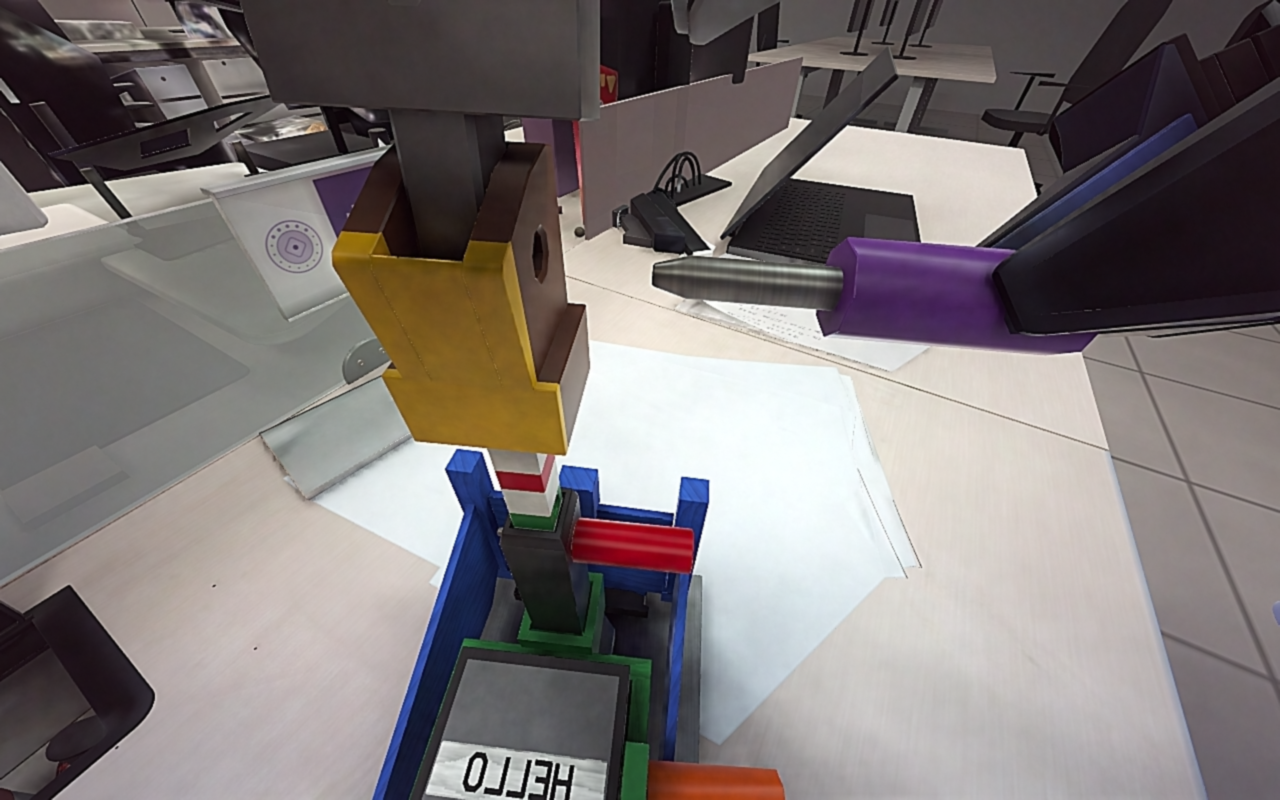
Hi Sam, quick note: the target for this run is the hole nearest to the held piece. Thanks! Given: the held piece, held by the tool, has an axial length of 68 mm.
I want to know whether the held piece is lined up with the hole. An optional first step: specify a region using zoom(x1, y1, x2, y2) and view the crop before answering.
zoom(460, 60, 870, 470)
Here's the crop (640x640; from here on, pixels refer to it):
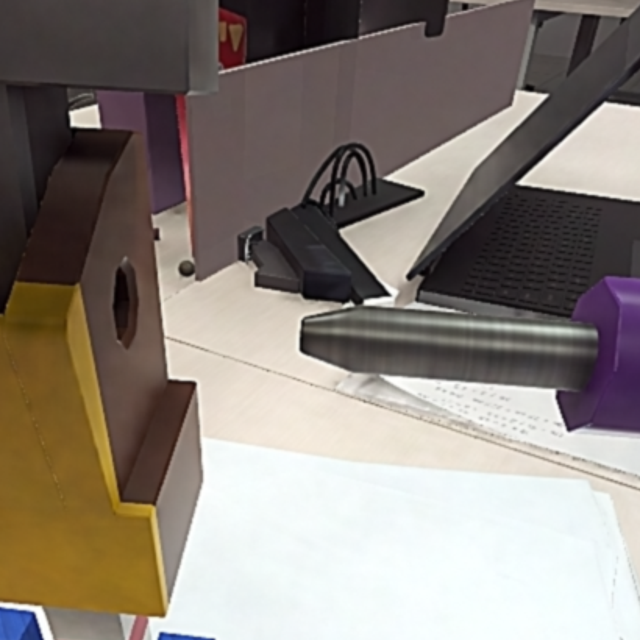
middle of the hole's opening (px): (125, 304)
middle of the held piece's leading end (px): (300, 334)
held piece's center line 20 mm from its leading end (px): (488, 350)
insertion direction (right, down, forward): [-0.99, -0.09, 0.05]
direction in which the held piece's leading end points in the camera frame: [-1.00, -0.09, 0.02]
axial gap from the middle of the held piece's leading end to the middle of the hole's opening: 19.1 mm
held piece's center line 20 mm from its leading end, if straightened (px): (489, 349)
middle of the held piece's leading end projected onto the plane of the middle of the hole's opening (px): (123, 321)
